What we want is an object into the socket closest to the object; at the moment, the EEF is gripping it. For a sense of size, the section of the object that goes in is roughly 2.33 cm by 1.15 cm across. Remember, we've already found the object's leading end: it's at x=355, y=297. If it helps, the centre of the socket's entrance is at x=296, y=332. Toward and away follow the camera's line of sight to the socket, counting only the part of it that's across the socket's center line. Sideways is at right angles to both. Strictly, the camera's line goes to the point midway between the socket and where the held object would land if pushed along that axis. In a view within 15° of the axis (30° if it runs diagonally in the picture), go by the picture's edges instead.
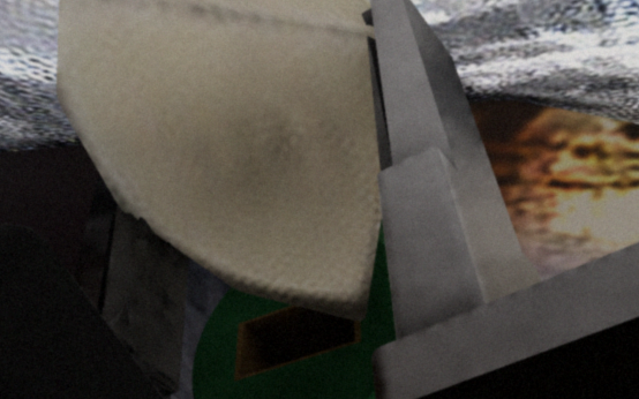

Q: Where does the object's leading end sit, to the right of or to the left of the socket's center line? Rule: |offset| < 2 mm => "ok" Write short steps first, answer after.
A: Leading end at x=355, y=297, socket at x=296, y=332
Gap along the axis ≈ 4.0 mm
Pushed straight in, it lands at x=365, y=309
Its miss has a component of 67.1 px right
Scale that way ≈ 5.45 px/mm
Offset = 67.1 / 5.45 = 12.3 mm
Final answer: Right
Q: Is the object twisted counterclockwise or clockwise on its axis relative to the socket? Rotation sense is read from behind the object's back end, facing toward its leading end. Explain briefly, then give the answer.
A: Across its leading end, its midline runs from x=348, y=301 to x=363, y=293
Matched to the socket, that would run from x=347, y=299 to x=363, y=294
So it's rolled about 12° counterclockwise
Final answer: Counterclockwise
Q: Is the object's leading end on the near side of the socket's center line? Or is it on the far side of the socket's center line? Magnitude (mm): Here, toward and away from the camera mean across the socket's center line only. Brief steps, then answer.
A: Leading end at x=355, y=297, socket at x=296, y=332
Gap along the axis ≈ 4.0 mm
Pushed straight in, it lands at x=365, y=309
Its miss has a component of 29.4 px to the near side
Scale that way ≈ 3.84 px/mm
Offset = 29.4 / 3.84 = 7.7 mm
Final answer: Near side, 7.7 mm
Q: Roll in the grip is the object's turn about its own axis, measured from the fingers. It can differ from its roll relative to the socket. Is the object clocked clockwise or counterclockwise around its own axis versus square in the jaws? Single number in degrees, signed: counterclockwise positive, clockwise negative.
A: 11
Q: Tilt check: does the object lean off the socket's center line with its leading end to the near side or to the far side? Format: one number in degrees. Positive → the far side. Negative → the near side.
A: 0
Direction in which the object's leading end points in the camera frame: [0.52, 0.61, 0.60]
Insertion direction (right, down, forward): [0.52, 0.61, 0.59]
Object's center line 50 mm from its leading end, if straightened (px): x=197, y=105
